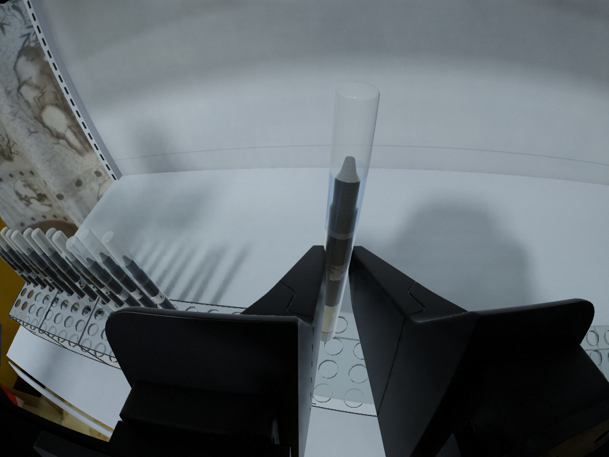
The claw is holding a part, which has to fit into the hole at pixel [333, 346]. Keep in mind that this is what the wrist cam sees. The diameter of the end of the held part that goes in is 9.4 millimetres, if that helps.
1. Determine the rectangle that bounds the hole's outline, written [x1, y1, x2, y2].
[324, 337, 342, 354]
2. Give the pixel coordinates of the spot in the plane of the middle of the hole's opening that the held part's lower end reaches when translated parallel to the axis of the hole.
(331, 354)
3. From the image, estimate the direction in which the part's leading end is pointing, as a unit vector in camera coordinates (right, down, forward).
[0.00, 0.66, 0.75]
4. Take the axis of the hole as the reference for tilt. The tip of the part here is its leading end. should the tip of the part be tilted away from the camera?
no
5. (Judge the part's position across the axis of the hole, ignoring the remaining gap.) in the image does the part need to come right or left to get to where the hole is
right
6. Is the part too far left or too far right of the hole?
left
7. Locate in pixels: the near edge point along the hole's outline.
(335, 354)
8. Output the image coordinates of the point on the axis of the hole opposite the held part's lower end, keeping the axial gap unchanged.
(327, 324)
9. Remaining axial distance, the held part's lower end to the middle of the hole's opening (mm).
32.2 mm
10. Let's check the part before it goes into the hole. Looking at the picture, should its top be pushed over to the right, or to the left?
Left
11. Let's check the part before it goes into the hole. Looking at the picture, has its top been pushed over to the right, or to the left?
Right
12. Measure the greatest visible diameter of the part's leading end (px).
18
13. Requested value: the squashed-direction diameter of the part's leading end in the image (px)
16
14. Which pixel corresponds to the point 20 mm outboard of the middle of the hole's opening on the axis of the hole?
(330, 333)
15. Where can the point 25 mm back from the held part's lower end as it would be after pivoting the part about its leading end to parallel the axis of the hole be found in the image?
(318, 313)
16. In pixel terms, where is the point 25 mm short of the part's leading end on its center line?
(328, 314)
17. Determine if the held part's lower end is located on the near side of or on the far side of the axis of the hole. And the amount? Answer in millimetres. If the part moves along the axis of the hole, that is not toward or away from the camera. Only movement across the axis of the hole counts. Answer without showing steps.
5.2 mm to the near side
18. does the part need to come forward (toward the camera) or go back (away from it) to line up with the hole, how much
back, 5.2 mm
